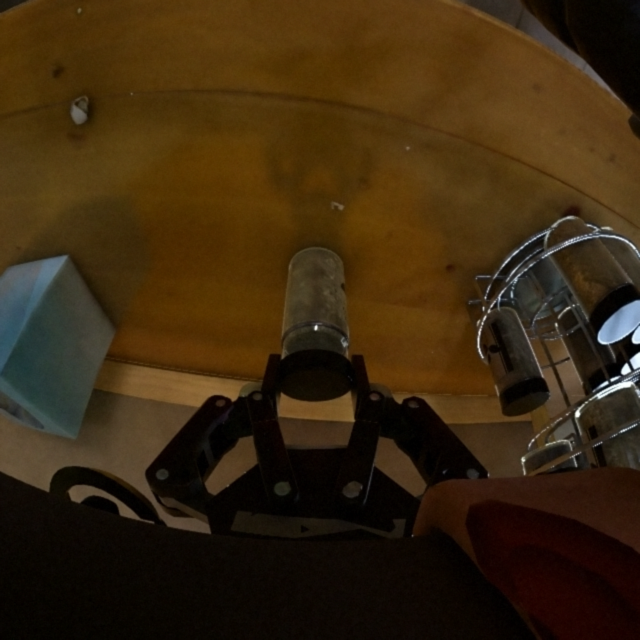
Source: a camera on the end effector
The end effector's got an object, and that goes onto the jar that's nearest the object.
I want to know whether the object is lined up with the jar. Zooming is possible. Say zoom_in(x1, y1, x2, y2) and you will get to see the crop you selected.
zoom_in(270, 280, 400, 410)
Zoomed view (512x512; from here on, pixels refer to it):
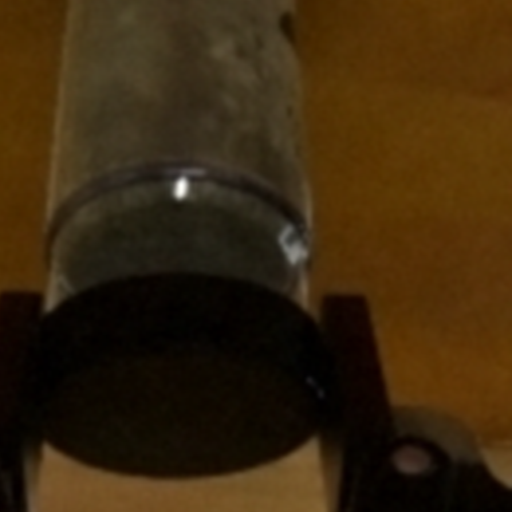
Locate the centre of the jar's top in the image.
[177, 317]
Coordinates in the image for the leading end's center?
[177, 349]
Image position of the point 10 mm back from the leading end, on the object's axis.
[177, 407]
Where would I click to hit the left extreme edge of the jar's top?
[46, 314]
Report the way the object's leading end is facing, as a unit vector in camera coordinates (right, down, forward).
[-0.02, -0.79, 0.61]
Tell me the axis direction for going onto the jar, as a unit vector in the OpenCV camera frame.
[0.00, -0.75, 0.66]
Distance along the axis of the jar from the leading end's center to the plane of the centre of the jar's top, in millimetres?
4.4 mm
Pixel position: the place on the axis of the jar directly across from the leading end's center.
[176, 341]
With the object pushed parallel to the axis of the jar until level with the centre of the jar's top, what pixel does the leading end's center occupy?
[177, 325]
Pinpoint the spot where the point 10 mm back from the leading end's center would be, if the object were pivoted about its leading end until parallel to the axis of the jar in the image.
[176, 405]
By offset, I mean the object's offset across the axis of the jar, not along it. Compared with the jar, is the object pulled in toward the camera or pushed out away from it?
Pushed out
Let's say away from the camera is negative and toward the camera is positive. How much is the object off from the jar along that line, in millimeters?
-2.4 mm
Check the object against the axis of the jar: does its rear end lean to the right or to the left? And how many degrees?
right, 1 deg
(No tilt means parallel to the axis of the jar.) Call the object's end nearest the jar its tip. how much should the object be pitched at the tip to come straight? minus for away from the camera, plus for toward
-4°
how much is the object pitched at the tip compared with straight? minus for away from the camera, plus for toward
+4°
